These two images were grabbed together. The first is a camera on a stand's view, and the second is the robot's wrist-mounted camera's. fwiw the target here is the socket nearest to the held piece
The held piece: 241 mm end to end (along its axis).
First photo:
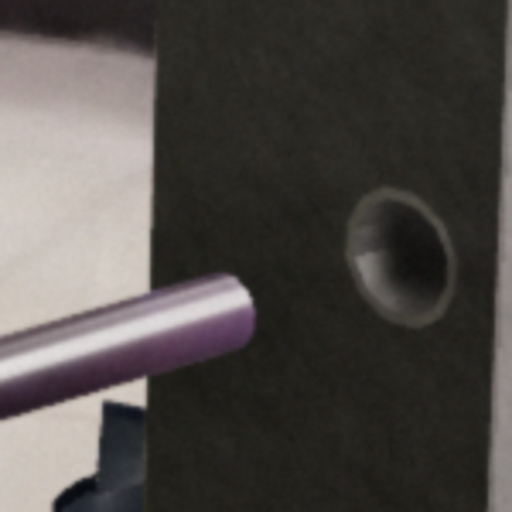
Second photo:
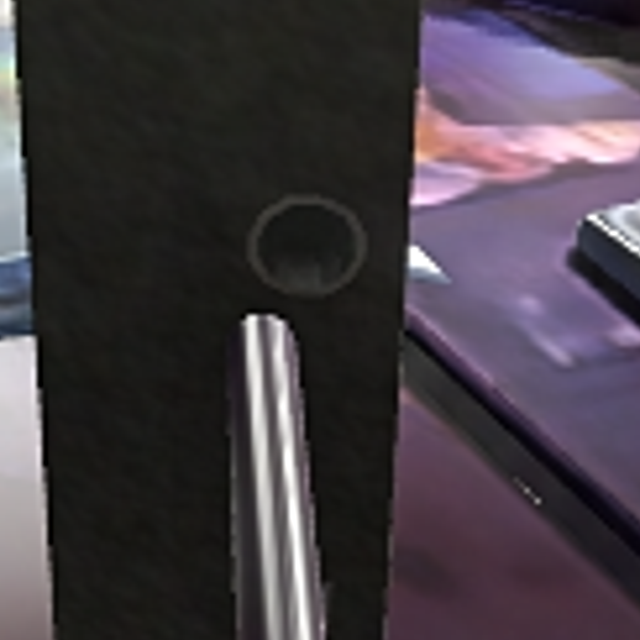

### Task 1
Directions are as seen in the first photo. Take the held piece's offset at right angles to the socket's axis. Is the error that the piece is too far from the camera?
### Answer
Yes

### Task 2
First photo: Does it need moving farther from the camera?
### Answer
No.
